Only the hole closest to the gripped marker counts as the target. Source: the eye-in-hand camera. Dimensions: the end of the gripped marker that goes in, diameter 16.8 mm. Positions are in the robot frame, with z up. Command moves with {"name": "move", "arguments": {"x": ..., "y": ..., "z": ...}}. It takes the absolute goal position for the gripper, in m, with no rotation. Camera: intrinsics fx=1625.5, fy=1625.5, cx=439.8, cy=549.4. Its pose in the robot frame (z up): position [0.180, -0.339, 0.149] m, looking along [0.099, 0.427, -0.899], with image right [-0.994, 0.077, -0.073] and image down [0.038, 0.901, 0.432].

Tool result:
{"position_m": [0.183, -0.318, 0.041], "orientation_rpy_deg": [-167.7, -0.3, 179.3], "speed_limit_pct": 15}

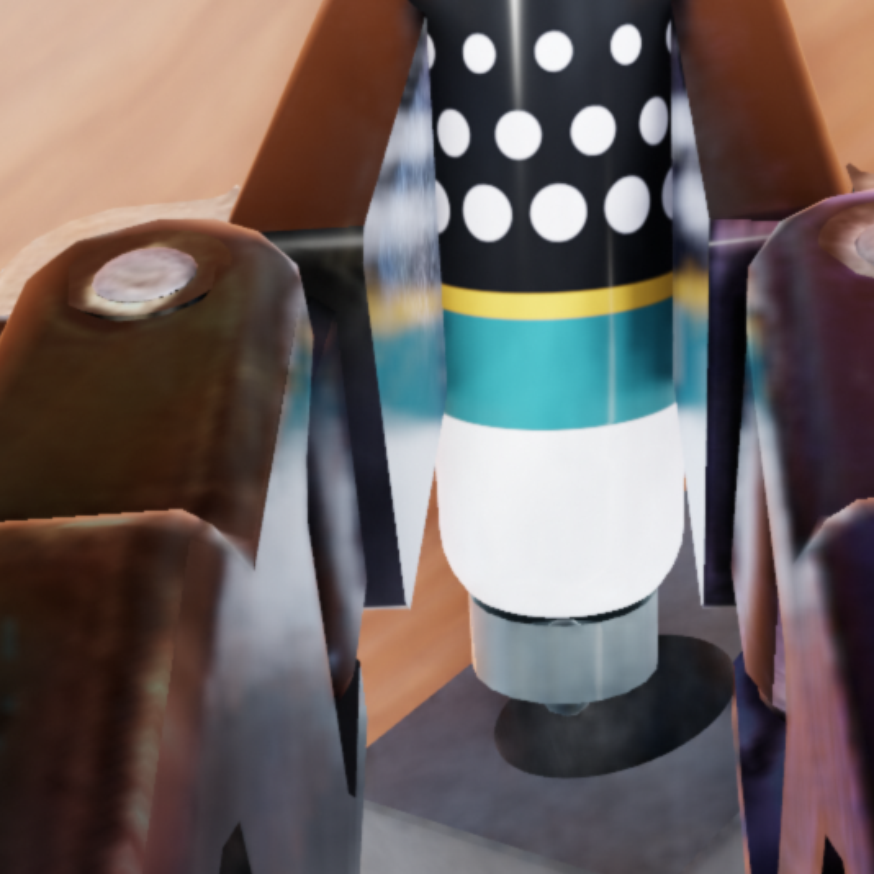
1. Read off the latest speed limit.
15%
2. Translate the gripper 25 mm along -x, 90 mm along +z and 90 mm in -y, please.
{"name": "move", "arguments": {"x": 0.158, "y": -0.408, "z": 0.131}}
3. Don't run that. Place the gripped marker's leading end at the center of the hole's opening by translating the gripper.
{"name": "move", "arguments": {"x": 0.180, "y": -0.317, "z": 0.039}}
